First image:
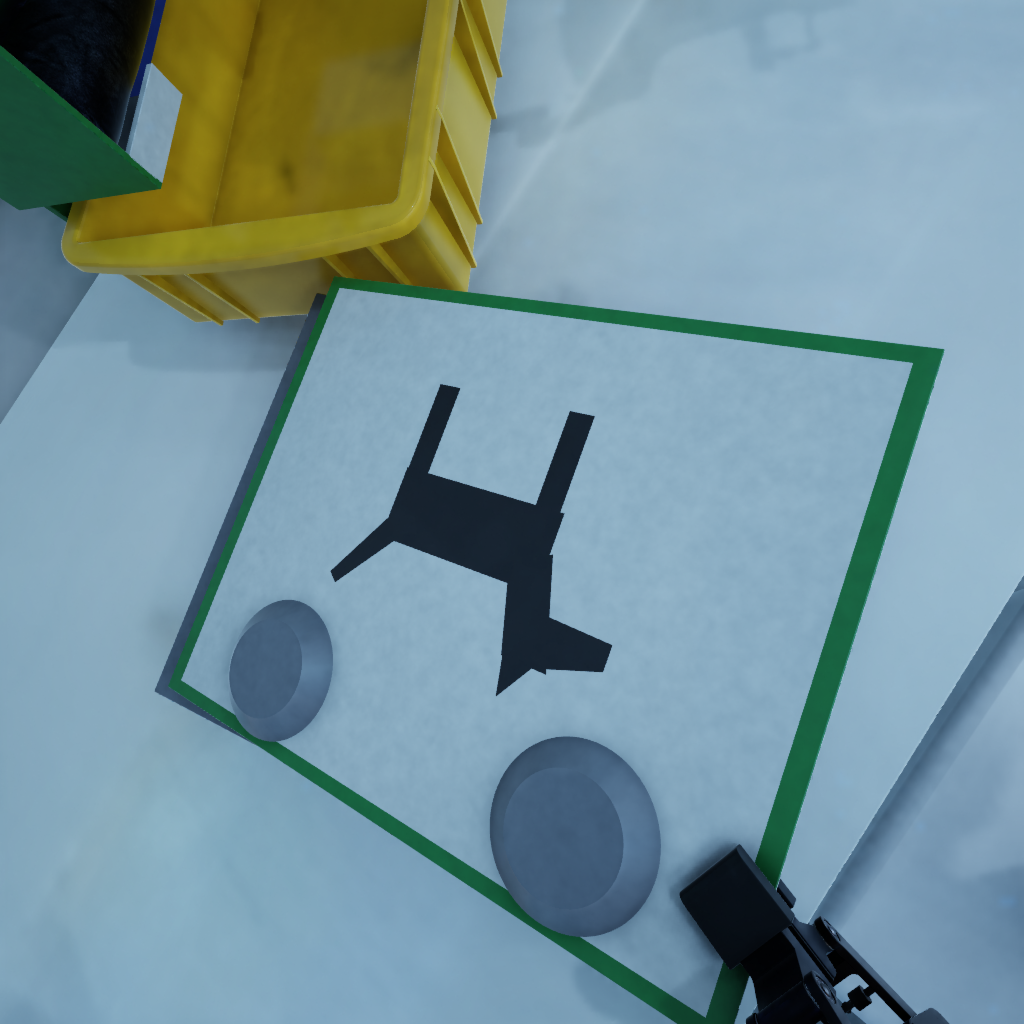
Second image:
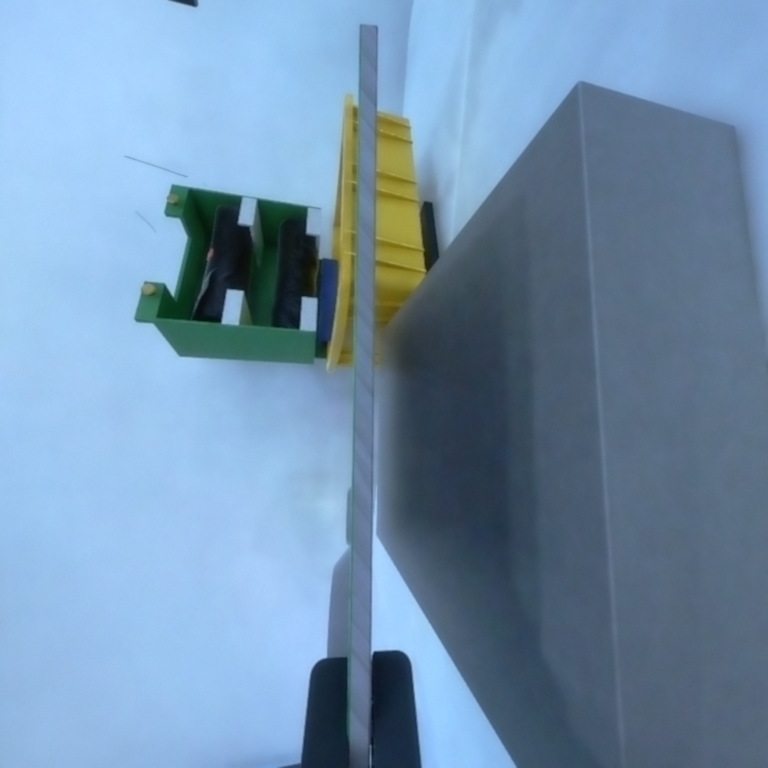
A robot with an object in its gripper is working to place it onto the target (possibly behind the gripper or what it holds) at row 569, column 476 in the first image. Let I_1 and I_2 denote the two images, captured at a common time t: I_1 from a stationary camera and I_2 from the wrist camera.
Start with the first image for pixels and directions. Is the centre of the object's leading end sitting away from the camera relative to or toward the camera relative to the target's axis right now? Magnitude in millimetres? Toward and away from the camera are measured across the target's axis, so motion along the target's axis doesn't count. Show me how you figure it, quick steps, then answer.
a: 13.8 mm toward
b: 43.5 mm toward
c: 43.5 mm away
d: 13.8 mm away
The first image: leading end at (478, 556), target at (476, 569)
The second image: leading end at (365, 426), target at (420, 434)
Let g be the gap along the axis, d the offset away from the first image's camera, and s the offset downward in the first image
s ≈ -4.8 mm
In the first image it looks 0.8 mm out along the axis: 0.38 g + 0.92 d + 0.02 s = 0.8
In the second image it looks 29.0 mm out along the axis: 0.94 g + 0.33 d + 0.03 s = 29.0
Solving: g = 35.9 mm, d = -13.8 mm
=> a
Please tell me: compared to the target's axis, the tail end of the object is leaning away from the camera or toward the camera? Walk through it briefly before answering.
If it were straight, the object would be seen about 23° from end-on
It's seen about 31° from end-on
Its tail end leans 31 - 23 = 8° away from the camera, so its leading end points toward the camera
=> away
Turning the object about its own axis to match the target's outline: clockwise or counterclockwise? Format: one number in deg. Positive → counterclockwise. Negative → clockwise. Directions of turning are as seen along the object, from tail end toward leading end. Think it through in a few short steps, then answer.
Across its leading end, its midline runs from (380, 821) to (570, 309)
Matched to the target, that would run from (383, 823) to (567, 308)
So it's rolled about 1° clockwise
=> 1
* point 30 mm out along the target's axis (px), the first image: (444, 557)
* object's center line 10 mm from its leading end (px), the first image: (463, 550)
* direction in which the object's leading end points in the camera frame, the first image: [0.44, 0.25, 0.86]
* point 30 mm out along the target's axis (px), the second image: (370, 433)
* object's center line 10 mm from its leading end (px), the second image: (346, 426)
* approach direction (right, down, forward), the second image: [0.97, 0.05, 0.22]
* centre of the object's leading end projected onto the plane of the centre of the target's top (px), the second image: (429, 427)
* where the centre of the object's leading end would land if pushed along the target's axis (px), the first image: (512, 571)
